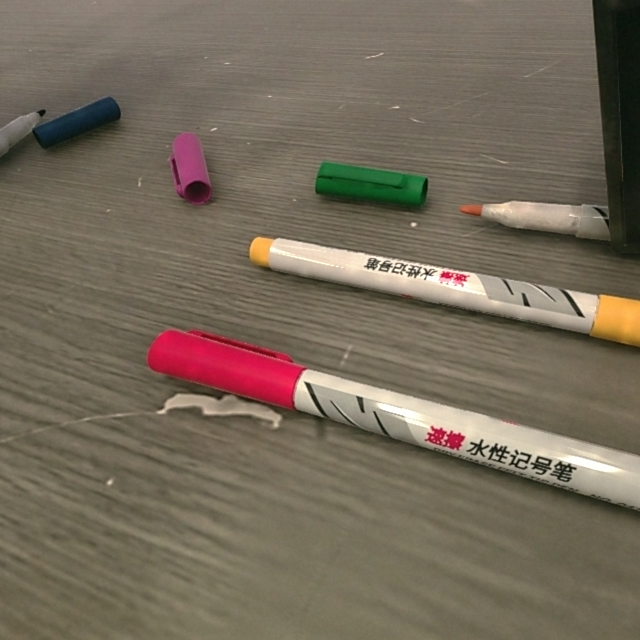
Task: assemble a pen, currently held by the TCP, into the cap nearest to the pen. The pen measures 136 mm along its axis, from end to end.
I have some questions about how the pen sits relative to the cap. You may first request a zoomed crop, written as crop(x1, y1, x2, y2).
crop(360, 110, 530, 280)
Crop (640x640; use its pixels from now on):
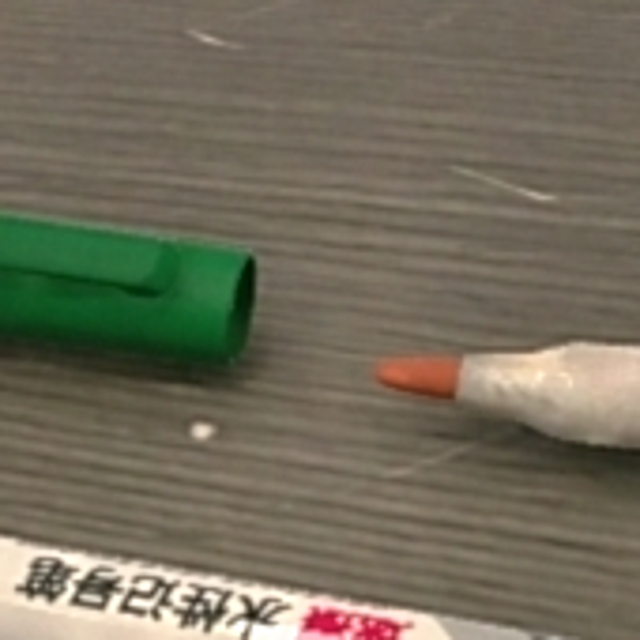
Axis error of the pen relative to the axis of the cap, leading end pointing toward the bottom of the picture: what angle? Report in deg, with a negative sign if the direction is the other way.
3
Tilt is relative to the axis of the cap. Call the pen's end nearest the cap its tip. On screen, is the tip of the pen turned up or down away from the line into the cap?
down
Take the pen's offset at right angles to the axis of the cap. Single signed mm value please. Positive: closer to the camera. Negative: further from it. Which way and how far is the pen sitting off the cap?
6
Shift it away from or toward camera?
Away
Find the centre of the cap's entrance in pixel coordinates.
(242,309)
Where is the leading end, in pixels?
(374,372)
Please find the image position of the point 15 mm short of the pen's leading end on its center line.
(553,389)
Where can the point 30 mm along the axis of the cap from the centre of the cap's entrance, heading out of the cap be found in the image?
(578,356)
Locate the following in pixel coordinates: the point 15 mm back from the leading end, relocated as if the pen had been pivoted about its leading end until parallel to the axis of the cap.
(551,397)
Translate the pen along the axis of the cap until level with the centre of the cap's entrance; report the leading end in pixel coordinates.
(220,350)
